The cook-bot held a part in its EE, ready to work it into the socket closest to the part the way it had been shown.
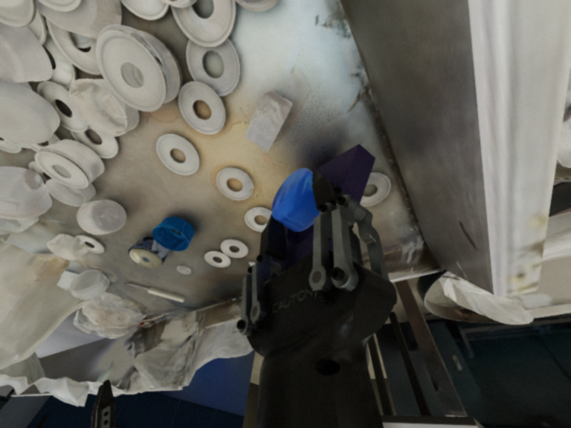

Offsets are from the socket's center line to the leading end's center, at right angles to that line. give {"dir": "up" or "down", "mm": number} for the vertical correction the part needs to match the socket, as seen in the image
{"dir": "down", "mm": 11.9}

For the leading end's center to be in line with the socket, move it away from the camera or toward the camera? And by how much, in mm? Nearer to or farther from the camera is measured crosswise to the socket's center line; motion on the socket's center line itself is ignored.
Hard to tell from this view: somewhere between 7.0 mm toward and 4.0 mm away. I'd look again from closer, or from another side.

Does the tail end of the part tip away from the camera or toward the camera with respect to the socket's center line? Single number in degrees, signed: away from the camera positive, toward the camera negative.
-8

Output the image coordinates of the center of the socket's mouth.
[304, 217]

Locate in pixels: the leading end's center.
[307, 205]

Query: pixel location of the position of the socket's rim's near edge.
[316, 226]

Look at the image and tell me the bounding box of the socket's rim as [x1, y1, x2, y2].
[287, 192, 325, 244]

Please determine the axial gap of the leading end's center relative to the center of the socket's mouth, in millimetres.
5.5 mm

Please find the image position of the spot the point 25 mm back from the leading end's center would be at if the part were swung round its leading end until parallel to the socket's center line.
[287, 191]

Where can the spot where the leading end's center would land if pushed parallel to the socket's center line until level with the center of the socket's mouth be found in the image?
[311, 208]
